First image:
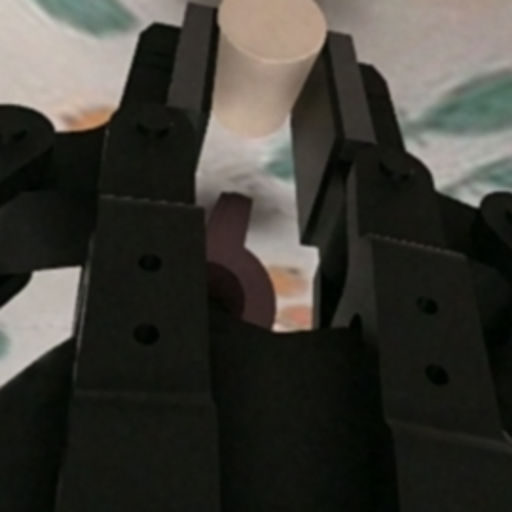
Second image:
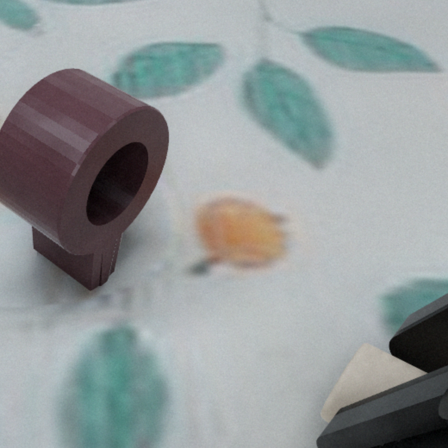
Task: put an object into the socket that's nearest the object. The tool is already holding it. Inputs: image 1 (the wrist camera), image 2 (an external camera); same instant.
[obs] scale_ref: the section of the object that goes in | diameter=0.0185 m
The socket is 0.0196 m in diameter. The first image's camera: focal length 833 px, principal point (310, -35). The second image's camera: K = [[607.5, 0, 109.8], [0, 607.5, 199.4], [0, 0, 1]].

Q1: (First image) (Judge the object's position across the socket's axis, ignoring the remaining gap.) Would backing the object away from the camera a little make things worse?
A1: Yes
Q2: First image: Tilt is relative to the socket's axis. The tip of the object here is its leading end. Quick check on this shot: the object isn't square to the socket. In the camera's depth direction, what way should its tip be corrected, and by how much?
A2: Toward the camera, 3°
